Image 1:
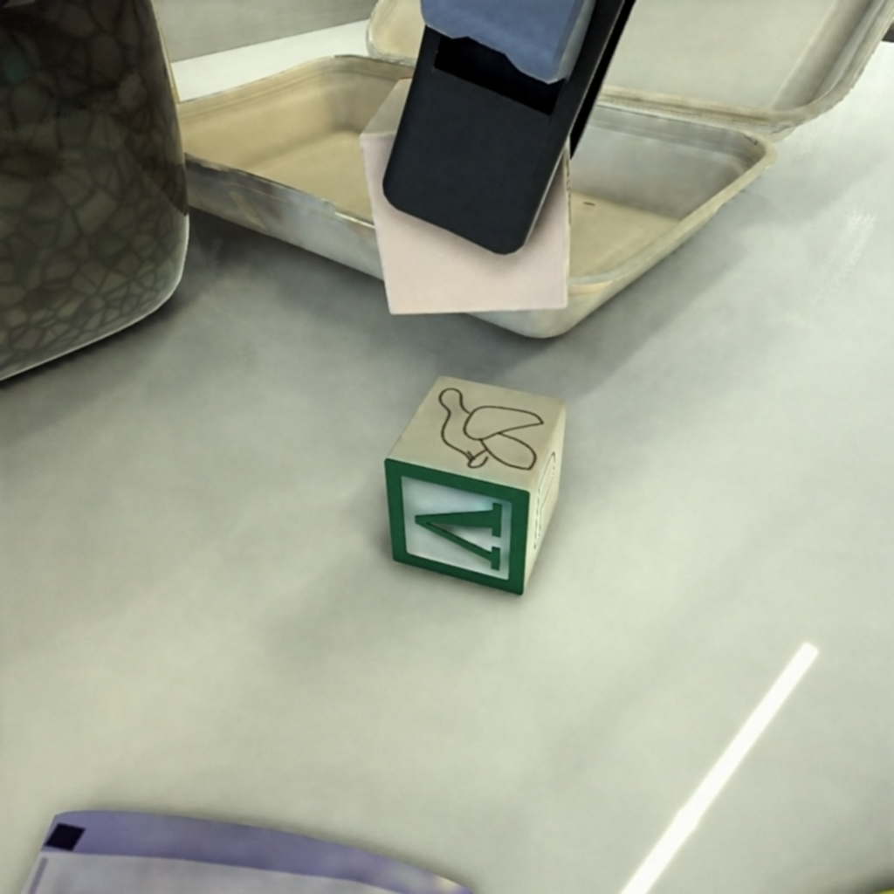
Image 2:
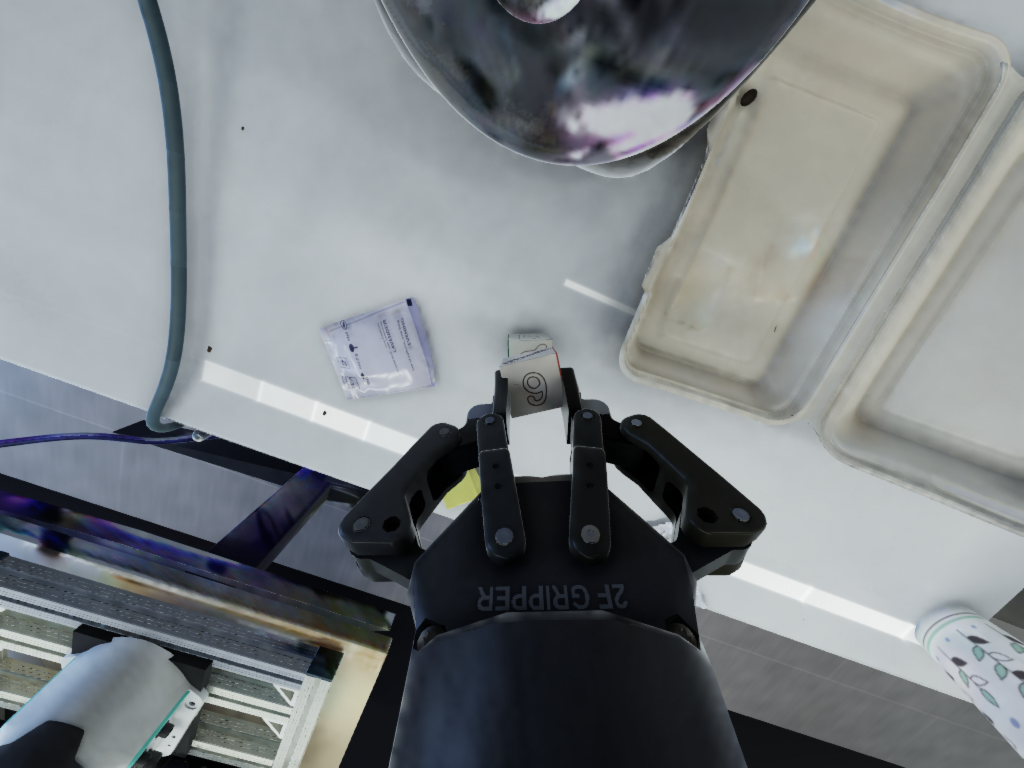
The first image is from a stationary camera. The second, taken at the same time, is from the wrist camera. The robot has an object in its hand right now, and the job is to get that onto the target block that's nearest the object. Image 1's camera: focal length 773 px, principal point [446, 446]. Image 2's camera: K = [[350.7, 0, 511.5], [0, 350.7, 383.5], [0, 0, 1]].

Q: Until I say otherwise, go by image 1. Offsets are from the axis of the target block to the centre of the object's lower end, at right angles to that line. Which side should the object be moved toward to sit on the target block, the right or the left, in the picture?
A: left
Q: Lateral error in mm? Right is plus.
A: 0.8 mm
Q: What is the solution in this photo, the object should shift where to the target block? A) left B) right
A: A
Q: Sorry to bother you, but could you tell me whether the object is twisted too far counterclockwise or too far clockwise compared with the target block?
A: Counterclockwise
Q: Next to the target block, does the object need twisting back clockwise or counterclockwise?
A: clockwise
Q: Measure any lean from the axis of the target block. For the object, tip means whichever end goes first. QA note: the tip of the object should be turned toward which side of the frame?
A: Left
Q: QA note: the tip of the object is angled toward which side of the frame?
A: Right
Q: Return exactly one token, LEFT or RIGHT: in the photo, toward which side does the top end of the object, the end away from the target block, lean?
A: LEFT
